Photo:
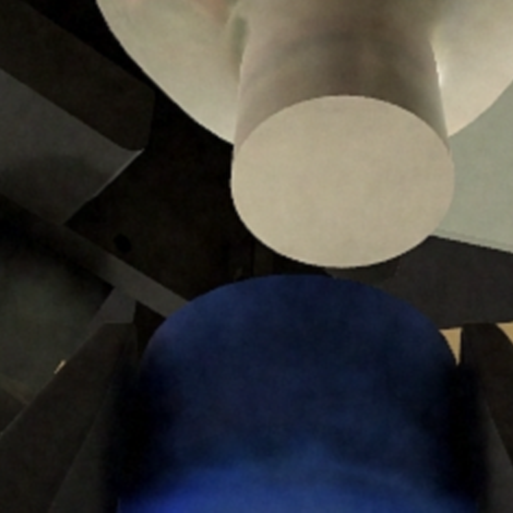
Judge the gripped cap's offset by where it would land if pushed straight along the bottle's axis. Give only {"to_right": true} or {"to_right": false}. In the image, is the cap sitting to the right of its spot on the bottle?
{"to_right": false}

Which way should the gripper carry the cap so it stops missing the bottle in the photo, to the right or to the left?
It should carry it to the right.

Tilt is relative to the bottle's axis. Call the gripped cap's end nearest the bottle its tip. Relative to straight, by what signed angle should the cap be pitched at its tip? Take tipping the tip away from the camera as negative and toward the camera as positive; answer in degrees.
-2°
